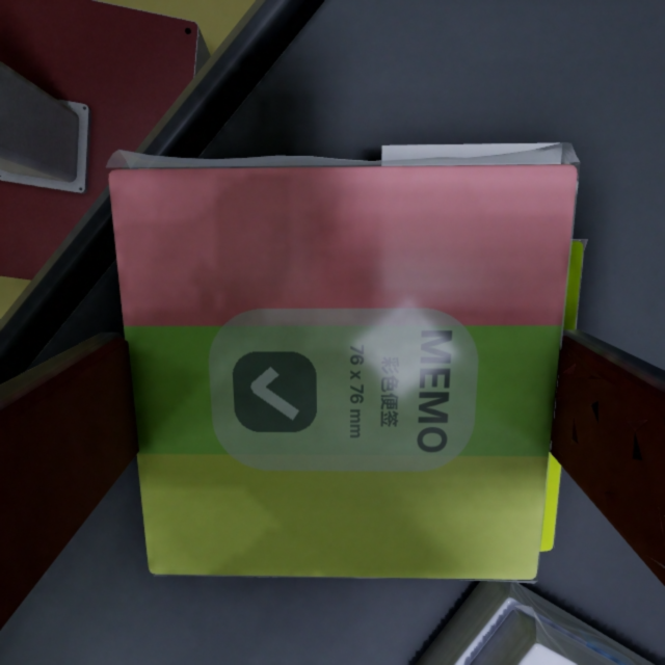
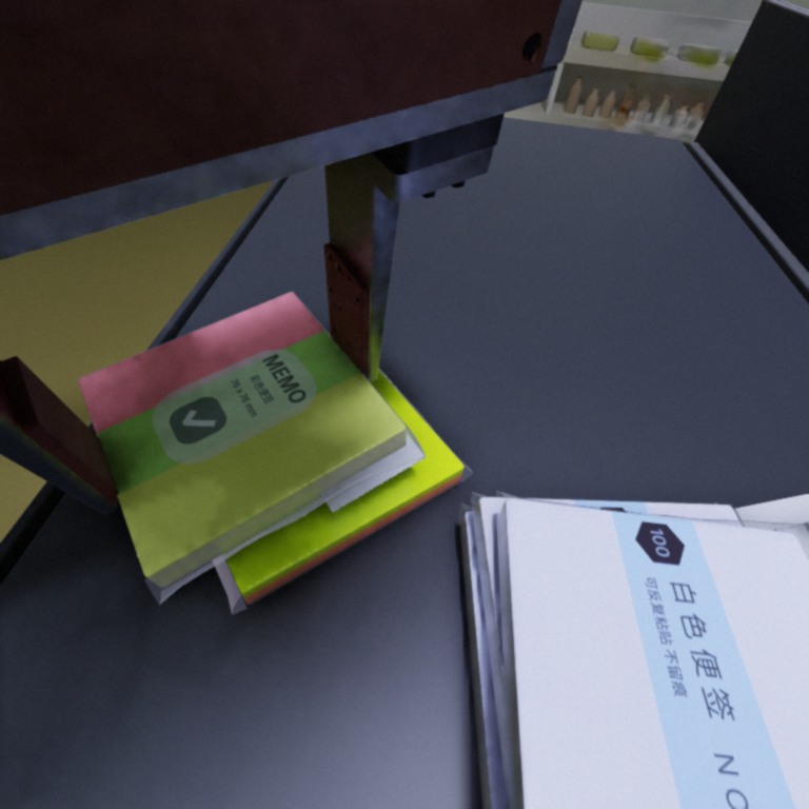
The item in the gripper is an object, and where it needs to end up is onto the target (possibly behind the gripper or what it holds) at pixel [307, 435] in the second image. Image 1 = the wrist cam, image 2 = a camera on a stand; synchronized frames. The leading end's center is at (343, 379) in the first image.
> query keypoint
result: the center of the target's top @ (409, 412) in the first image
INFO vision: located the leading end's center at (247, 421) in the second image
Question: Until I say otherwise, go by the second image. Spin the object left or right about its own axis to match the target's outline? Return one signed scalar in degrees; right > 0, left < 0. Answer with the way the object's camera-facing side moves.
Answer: 0
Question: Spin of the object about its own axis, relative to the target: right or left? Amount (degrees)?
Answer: 0°
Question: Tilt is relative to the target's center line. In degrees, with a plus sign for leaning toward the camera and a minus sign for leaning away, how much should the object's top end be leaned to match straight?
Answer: -3°
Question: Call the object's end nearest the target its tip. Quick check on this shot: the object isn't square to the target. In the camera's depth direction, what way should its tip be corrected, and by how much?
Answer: Toward the camera, 3°
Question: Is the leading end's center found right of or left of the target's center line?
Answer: Left
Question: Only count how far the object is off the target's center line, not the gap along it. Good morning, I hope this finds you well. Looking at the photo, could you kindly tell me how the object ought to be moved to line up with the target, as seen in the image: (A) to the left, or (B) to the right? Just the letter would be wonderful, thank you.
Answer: B
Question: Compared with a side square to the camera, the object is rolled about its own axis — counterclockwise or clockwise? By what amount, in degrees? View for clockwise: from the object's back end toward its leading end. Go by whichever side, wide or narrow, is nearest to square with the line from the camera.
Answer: Counterclockwise, 4°
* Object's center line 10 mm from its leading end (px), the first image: (343, 395)
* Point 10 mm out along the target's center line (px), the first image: (423, 430)
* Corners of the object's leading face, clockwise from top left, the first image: (132, 149), (560, 144), (521, 572), (170, 567)
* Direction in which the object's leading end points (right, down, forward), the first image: [0.03, -0.18, 0.98]
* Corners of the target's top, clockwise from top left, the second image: (152, 405), (350, 334), (469, 465), (238, 597)
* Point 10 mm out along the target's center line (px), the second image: (305, 416)
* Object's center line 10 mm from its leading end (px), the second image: (238, 402)
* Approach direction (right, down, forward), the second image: [-0.08, 0.67, 0.74]
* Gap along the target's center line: 6 mm
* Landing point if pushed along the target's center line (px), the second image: (250, 433)
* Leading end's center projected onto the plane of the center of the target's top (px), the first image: (340, 371)
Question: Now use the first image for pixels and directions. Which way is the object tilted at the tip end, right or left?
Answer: Right
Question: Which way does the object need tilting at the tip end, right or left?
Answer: Left
